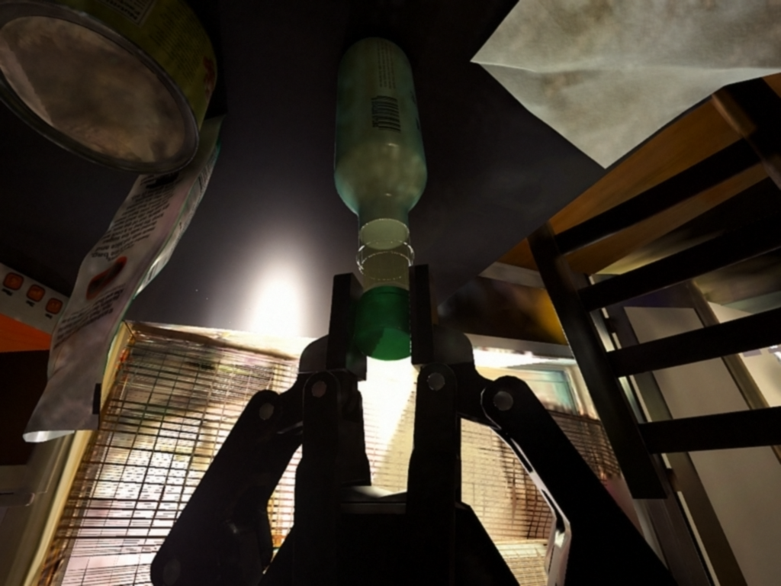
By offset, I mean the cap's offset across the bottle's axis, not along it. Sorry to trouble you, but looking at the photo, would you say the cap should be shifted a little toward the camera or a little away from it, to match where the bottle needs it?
away

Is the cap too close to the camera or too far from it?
Too close

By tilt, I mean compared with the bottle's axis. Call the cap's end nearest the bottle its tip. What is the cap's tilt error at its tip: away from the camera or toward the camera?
The tip is off by 13.1° away from the camera.

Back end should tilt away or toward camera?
away

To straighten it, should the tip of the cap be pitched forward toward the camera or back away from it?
The tip should be pitched forward toward the camera.

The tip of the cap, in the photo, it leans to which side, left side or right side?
right

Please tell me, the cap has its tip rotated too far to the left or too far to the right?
Too far to the right.

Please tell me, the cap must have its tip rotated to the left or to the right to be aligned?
To the left.
